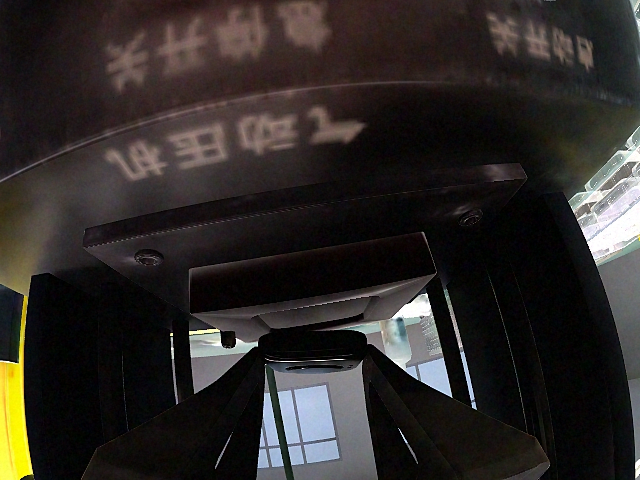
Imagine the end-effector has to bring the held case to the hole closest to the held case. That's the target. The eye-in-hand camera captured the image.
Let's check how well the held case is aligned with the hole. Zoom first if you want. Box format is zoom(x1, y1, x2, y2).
zoom(120, 170, 430, 480)
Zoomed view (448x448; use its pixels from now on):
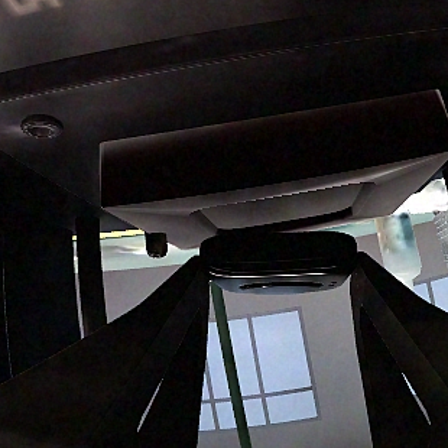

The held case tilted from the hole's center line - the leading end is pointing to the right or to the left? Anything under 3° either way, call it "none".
Right

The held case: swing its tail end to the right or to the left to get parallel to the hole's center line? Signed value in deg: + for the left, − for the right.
-7

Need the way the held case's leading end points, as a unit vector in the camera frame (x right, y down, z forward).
[-0.04, -0.86, 0.51]

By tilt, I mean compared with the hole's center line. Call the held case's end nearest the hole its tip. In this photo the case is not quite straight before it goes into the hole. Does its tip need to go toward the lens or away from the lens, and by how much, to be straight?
Toward the lens, 5°

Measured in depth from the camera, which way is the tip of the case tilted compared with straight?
Away from the camera

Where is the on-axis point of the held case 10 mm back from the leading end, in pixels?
(280, 285)

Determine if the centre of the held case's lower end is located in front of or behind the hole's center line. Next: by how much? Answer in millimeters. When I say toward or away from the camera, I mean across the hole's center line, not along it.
Can't tell exactly from this view: probably between 5.0 mm in front and 5.0 mm behind. A closer look or another angle would help.

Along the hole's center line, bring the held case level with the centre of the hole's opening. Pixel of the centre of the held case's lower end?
(274, 216)

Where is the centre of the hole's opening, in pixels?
(285, 216)

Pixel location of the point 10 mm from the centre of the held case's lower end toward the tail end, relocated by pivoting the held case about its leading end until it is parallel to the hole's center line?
(285, 285)

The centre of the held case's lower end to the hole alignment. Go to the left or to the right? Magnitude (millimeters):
Right, 3.1 mm

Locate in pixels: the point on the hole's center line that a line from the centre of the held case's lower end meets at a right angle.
(290, 249)

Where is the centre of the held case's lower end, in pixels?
(279, 250)

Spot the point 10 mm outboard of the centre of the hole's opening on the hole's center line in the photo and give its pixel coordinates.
(291, 250)
